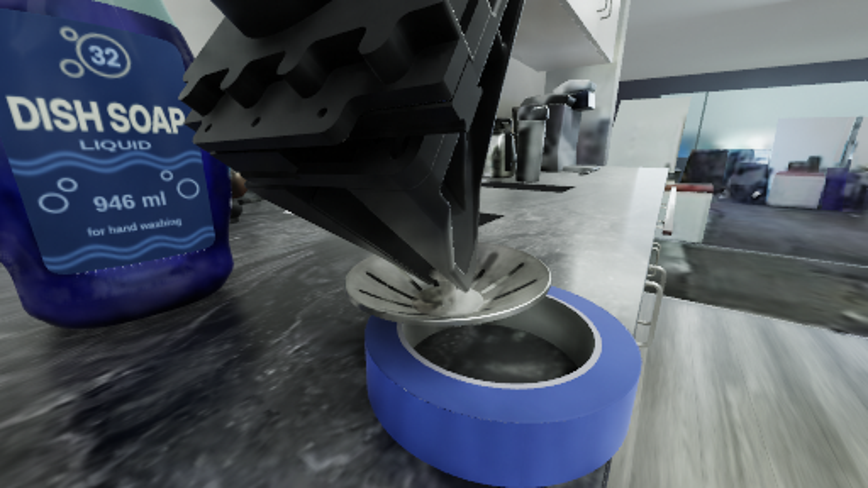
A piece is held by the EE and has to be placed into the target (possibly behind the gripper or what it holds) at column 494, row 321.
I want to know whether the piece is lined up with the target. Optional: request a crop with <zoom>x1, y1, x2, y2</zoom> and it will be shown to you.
<zoom>160, 38, 610, 488</zoom>
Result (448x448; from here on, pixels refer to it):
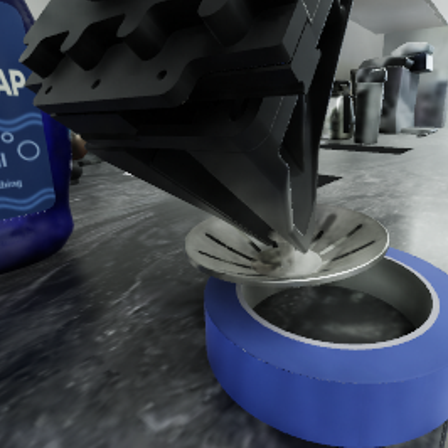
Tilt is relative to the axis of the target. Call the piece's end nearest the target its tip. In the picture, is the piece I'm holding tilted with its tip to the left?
No
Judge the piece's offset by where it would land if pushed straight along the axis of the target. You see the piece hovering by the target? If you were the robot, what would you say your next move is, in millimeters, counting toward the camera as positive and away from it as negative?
+3.3 mm
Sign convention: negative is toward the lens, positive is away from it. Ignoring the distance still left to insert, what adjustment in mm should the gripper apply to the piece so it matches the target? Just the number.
-3.3
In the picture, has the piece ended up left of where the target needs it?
Yes
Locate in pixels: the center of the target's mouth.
[332, 282]
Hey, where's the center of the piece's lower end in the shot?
[286, 265]
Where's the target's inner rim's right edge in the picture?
[428, 288]
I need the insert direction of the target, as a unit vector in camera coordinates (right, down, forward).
[0.00, 0.96, 0.28]
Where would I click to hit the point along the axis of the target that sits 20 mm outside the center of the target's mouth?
[335, 238]
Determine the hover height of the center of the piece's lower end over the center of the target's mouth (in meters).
0.0050
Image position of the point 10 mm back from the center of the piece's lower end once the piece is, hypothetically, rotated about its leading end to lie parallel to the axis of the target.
[286, 244]
